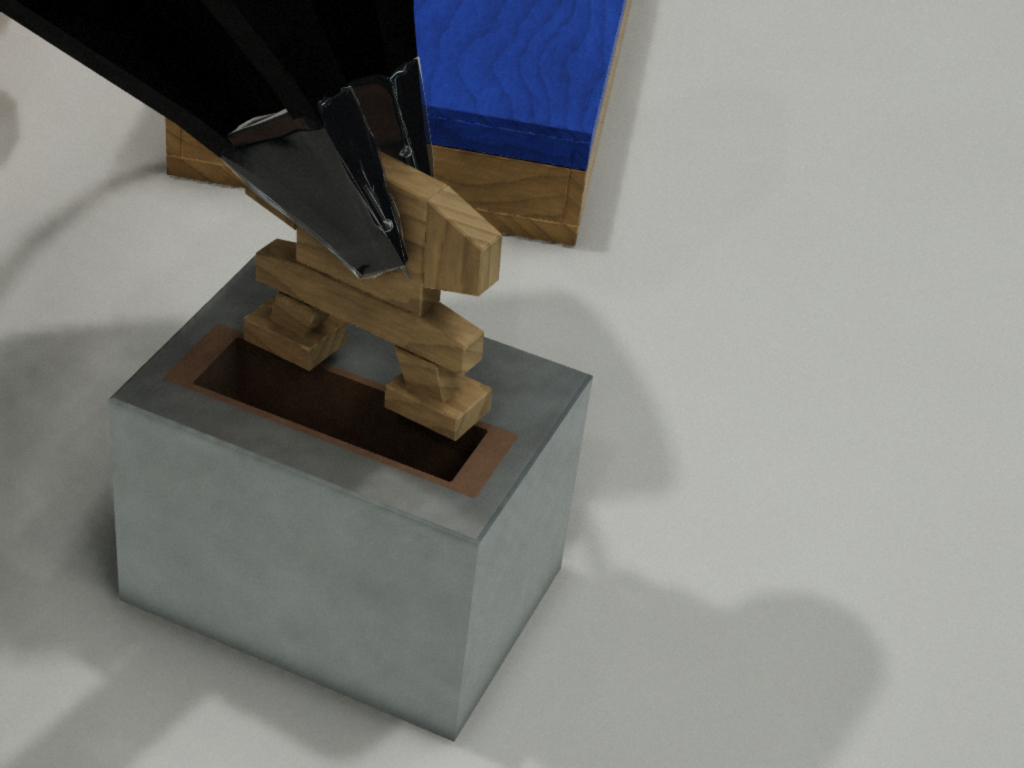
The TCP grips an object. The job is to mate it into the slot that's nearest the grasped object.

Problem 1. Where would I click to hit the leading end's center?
(365, 374)

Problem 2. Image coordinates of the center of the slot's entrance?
(340, 406)

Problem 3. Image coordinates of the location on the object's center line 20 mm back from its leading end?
(367, 281)

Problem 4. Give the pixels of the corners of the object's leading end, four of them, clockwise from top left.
(242, 340), (281, 312), (491, 410), (455, 442)

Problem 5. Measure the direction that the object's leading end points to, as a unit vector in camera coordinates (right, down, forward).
[-0.07, 0.78, 0.62]

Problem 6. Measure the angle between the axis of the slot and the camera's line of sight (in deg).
49.2 deg

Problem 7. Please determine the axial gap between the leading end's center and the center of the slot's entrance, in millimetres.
3.4 mm

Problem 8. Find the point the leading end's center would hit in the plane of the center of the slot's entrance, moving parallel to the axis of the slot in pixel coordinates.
(364, 389)

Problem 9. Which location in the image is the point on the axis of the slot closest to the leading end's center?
(340, 391)

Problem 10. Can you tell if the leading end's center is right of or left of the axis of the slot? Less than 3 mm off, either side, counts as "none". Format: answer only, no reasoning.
Right

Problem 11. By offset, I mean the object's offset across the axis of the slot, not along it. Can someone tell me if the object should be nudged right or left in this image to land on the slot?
It should be nudged left.

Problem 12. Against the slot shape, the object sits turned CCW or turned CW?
CW

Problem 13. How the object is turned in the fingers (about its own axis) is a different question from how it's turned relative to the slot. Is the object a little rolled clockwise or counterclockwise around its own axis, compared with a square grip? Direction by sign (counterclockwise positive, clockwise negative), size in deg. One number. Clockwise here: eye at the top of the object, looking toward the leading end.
0.5

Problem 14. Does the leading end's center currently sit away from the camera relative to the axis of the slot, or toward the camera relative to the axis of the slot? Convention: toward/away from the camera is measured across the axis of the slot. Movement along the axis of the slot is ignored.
Away

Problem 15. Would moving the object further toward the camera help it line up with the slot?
Yes

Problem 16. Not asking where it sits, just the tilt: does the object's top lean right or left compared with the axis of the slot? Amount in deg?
Left, 1.6 deg

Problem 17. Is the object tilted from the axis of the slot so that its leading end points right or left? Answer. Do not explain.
Right

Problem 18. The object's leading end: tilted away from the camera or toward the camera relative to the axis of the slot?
Toward

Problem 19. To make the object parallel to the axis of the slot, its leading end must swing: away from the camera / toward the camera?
Away
